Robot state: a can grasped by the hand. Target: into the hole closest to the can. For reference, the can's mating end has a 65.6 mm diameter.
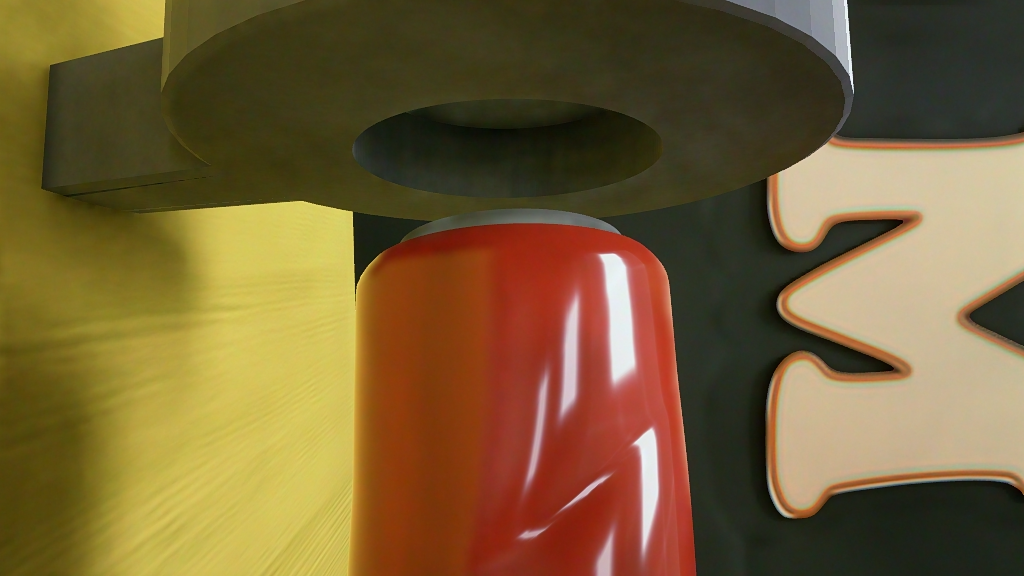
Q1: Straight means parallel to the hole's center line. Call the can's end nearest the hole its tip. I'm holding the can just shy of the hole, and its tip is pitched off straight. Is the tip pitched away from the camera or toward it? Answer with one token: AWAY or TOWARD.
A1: AWAY

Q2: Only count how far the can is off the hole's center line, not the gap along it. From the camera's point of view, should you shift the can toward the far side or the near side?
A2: The far side
